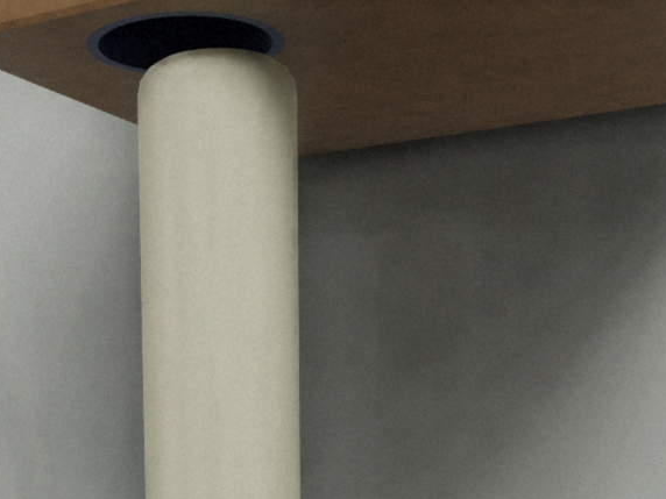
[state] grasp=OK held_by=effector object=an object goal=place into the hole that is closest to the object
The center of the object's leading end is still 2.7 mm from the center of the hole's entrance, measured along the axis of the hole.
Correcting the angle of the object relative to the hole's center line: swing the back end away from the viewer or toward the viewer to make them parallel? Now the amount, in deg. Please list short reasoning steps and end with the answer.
If it were straight, the object would be seen about 73° from end-on
It's seen about 73° from end-on
Its back end leans 73 - 73 = 0°
=> 0°
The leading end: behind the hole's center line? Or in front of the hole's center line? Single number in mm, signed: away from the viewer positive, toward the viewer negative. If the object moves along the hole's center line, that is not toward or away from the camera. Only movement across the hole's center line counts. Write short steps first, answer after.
Leading end at (216, 64), hole at (185, 45)
Gap along the axis ≈ 2.7 mm
Pushed straight in, it lands at (216, 32)
Its miss has a component of 12.7 px toward the viewer
Scale that way ≈ 3.68 px/mm
Offset = 12.7 / 3.68 = 3.5 mm
=> -3.5
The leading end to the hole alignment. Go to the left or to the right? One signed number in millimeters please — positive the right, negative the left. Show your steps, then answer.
Leading end at (216, 64), hole at (185, 45)
Gap along the axis ≈ 2.7 mm
Pushed straight in, it lands at (216, 32)
Its miss has a component of 30.8 px to the right
Scale that way ≈ 11.03 px/mm
Offset = 30.8 / 11.03 = 2.8 mm
=> -2.8
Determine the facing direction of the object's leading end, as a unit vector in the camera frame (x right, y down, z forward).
[-0.01, -1.00, -0.09]
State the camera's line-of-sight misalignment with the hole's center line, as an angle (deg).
72°
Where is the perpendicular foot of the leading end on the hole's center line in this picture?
(186, 76)
